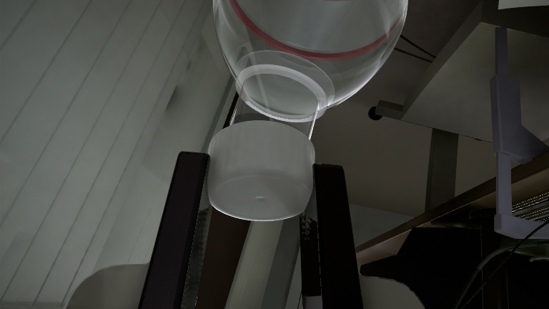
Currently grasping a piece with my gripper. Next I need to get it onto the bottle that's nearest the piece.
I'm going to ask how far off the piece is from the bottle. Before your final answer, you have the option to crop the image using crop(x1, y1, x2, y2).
crop(140, 0, 410, 270)
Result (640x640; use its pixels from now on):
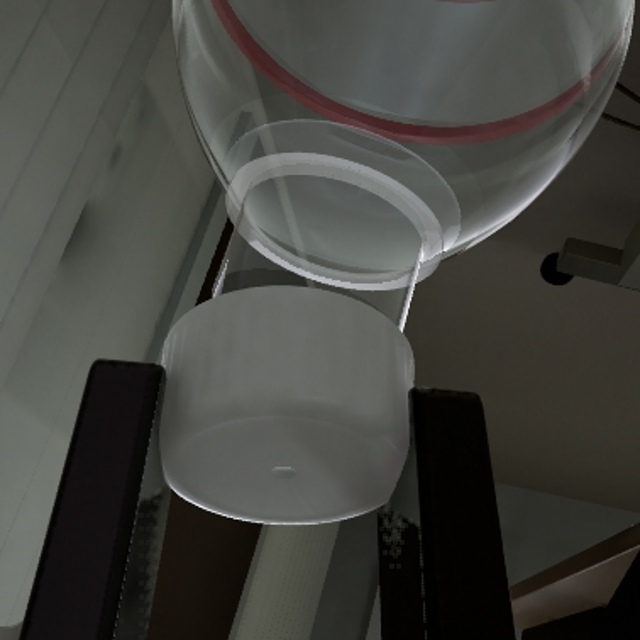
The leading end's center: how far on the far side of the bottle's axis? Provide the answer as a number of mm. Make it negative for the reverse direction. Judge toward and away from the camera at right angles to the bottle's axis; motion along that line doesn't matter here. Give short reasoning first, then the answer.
Leading end at (288, 368), bottle at (331, 234)
Gap along the axis ≈ 22.0 mm
Pushed straight on, it lands at (339, 205)
Its miss has a component of 30.3 px towards the camera
Scale that way ≈ 4.32 px/mm
Offset = 30.3 / 4.32 = 7.0 mm
=> -7.0
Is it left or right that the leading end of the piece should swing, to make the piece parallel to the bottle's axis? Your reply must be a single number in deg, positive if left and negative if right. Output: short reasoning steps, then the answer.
Leading end at (288, 368)
10 mm back along its center line: (284, 448)
If it were straight, that would be at (262, 453)
The difference has a component of 19.4 px right
At about 9.59 px/mm, that's 19.4 / 9.59 = 2.0 mm
Its tail end leans asin(2.0 / 10) = 12° that way, so its leading end points left
=> -12
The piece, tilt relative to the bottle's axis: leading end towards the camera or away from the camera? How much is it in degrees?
away, 15°
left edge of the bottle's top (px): (224, 200)
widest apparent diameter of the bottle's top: 226 px
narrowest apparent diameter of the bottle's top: 118 px
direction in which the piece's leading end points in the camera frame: [0.02, -0.81, 0.58]
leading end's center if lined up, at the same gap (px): (283, 389)
